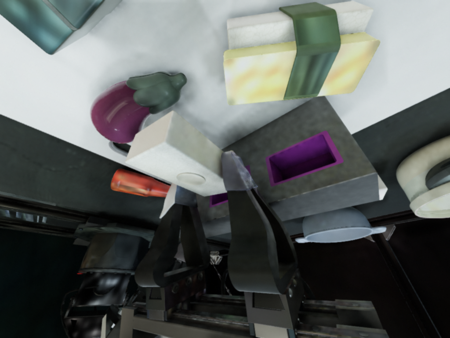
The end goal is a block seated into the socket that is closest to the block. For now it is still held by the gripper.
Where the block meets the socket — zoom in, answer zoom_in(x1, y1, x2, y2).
zoom_in(100, 50, 290, 240)
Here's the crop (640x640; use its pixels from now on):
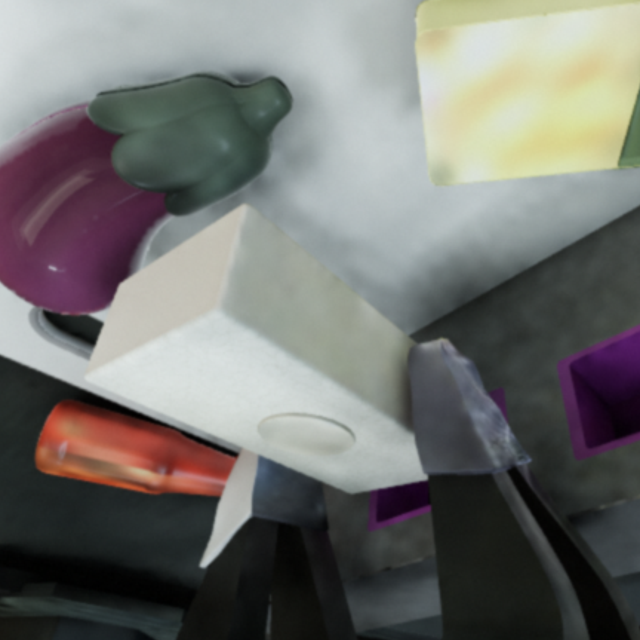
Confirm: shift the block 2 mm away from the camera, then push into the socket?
No. Swing the block's back end 7 degrees away from the camera, pivoting on its leading end. Turn it 7 degrees counterclockwise, as seen from its back end. Then make that move, and slide it straight in.
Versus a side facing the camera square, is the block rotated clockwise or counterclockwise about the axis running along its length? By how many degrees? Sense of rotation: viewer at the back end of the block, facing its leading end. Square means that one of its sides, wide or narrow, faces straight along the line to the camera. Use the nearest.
counterclockwise, 35 degrees
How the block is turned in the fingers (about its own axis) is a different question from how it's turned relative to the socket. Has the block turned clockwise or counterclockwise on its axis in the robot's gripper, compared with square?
clockwise
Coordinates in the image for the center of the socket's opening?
[433, 461]
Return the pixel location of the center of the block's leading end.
[410, 444]
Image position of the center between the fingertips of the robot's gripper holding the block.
[352, 376]
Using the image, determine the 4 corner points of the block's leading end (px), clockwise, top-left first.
[359, 421], [475, 389], [475, 472], [350, 495]
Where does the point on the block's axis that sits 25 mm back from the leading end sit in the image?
[346, 406]
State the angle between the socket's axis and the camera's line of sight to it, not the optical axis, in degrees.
47 degrees
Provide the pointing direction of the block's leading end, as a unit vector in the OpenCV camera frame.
[0.57, 0.40, 0.72]
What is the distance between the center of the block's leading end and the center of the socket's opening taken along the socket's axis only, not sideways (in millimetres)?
12 mm
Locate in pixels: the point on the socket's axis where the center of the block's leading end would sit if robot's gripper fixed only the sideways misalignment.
[406, 443]
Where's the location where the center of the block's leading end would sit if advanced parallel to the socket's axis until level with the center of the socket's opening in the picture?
[437, 462]
